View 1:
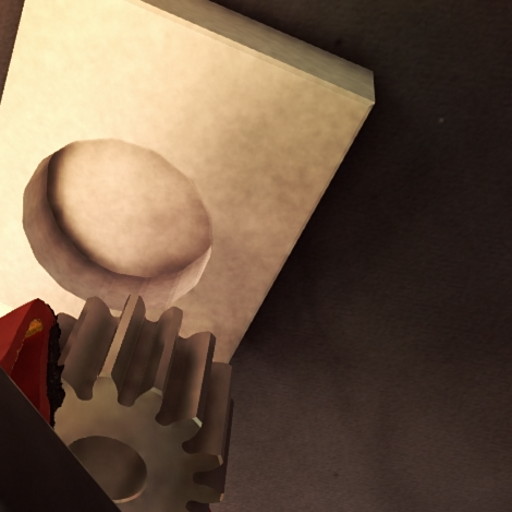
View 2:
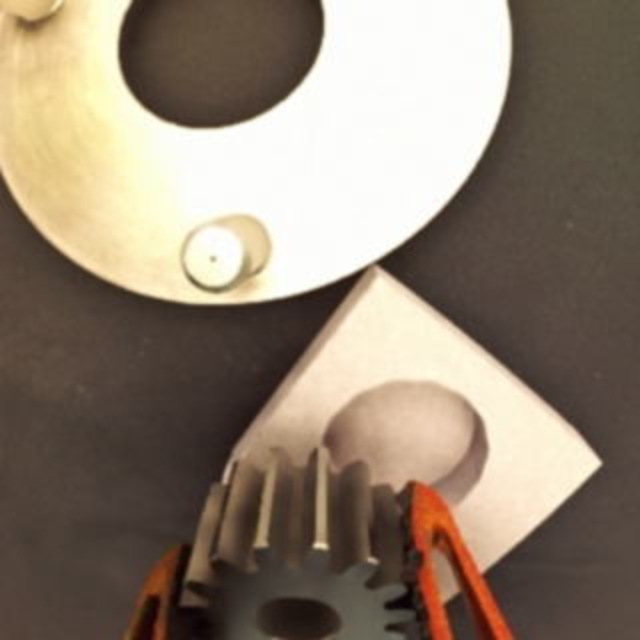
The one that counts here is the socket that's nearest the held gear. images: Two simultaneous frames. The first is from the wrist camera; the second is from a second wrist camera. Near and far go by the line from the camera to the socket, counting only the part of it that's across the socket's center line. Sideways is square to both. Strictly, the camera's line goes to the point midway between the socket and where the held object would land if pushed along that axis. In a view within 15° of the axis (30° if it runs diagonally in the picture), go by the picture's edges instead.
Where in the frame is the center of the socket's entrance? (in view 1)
[114, 230]

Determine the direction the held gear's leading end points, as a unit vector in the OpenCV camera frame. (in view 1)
[0.17, -0.46, 0.87]

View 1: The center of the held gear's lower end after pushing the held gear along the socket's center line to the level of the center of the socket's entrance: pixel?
[157, 318]

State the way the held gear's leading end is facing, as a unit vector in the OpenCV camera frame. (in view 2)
[0.01, -0.49, 0.87]

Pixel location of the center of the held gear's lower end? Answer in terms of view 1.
[132, 380]

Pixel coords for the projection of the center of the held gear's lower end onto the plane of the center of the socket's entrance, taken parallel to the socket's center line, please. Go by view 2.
[309, 468]

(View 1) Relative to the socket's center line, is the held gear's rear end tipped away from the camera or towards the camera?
towards

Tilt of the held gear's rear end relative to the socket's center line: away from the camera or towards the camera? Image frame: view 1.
towards

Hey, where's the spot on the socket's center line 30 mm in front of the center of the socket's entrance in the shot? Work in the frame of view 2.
[420, 539]

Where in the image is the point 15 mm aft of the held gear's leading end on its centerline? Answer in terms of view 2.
[299, 578]

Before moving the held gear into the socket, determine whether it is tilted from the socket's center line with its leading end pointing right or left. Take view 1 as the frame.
left

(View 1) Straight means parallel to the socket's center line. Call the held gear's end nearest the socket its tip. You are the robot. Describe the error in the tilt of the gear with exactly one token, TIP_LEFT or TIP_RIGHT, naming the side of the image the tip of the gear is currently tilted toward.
TIP_LEFT

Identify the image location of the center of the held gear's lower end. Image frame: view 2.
[302, 524]

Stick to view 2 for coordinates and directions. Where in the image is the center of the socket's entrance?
[405, 458]

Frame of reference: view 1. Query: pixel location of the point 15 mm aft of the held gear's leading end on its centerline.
[117, 429]

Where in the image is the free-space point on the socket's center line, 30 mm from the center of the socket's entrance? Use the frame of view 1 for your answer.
[69, 308]

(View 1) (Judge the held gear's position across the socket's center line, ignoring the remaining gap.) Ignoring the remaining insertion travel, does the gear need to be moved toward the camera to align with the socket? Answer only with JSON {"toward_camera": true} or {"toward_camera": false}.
{"toward_camera": true}

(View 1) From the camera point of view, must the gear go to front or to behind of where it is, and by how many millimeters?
To front, 17 mm

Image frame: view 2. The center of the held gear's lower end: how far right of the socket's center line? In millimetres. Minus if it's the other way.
-24

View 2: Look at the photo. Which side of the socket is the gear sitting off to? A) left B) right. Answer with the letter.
A
